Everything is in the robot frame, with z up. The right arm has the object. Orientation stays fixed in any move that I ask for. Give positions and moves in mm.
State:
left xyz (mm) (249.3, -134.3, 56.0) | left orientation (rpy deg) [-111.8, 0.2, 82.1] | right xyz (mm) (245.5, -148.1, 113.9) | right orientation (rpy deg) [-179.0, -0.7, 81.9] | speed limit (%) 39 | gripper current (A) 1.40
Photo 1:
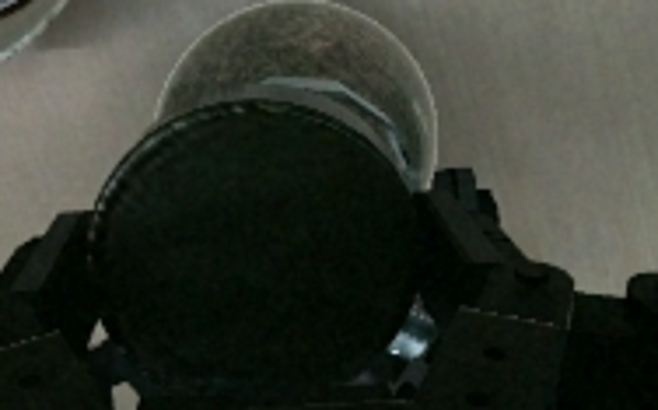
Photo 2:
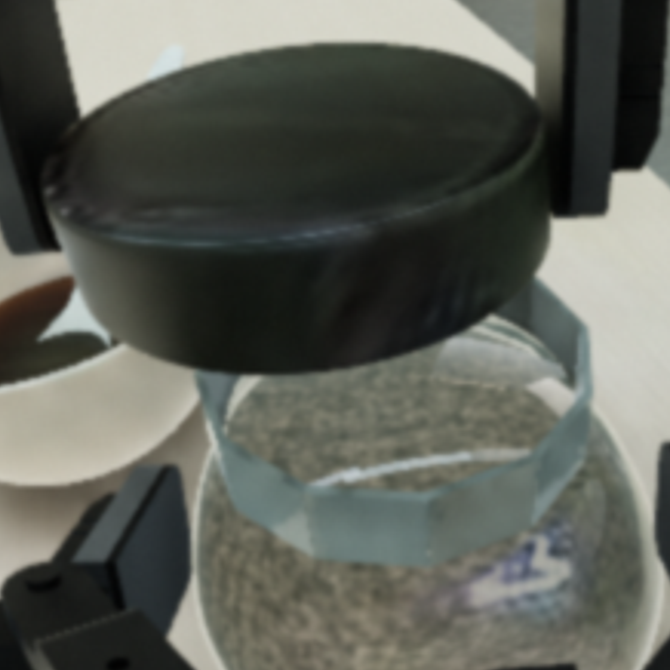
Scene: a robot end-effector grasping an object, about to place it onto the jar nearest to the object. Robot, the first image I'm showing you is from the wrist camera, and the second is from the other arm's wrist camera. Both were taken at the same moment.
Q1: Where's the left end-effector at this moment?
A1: (249.3, -134.3, 56.0)
